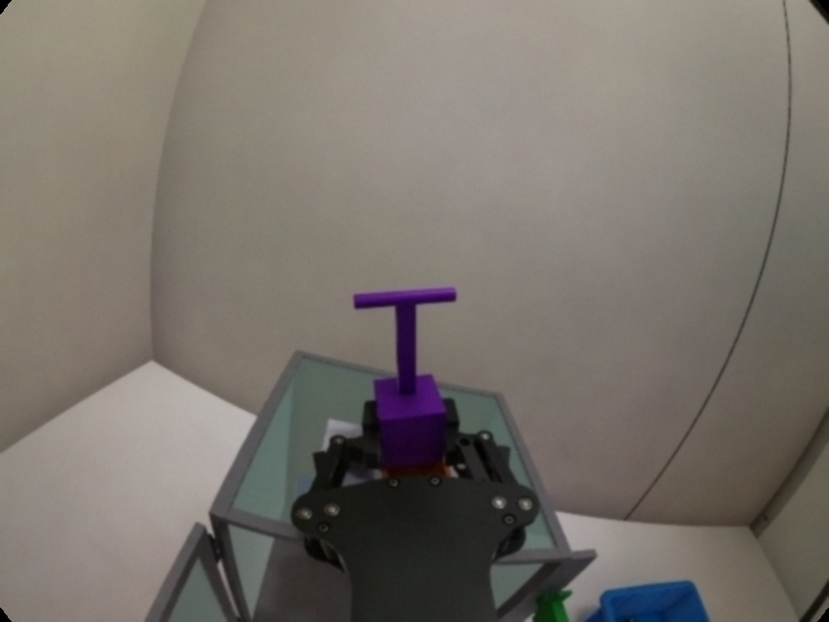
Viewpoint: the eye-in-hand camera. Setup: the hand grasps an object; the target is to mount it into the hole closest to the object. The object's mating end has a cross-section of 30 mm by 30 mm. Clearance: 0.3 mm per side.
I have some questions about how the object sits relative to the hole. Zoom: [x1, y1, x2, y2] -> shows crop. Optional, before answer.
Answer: [290, 250, 600, 560]
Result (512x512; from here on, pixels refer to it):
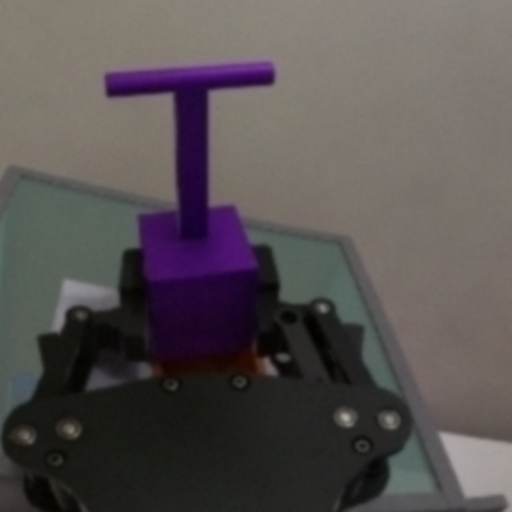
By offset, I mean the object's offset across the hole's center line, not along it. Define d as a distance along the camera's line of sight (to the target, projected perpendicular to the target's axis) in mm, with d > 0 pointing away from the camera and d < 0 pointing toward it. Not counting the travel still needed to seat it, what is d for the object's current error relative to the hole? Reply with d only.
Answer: 6
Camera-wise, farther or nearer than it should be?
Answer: Farther
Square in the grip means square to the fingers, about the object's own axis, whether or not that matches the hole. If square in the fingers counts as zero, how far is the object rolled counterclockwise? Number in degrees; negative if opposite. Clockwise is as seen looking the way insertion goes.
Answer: 7
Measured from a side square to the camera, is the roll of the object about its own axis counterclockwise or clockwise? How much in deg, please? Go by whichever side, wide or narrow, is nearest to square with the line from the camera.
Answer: Counterclockwise, 9°
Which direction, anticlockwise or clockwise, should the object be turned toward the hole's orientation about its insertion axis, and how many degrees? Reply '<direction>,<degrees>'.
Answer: clockwise,8
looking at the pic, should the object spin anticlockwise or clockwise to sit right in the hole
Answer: clockwise
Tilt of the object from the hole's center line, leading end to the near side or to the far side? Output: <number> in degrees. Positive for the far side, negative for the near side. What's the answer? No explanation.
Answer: 9
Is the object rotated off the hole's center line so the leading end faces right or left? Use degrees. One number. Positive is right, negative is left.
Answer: 13
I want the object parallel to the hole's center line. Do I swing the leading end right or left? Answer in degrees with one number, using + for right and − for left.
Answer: -13
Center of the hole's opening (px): (209,353)
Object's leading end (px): (195,320)
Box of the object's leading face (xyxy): [144, 284, 252, 361]
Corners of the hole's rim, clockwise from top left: (162,315), (249,328), (261,394), (161,381)
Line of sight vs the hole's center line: 48°
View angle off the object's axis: 43°
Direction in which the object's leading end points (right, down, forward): [0.00, 0.90, 0.43]
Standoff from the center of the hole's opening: 7 mm
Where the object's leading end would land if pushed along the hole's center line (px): (190,335)
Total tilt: 16°
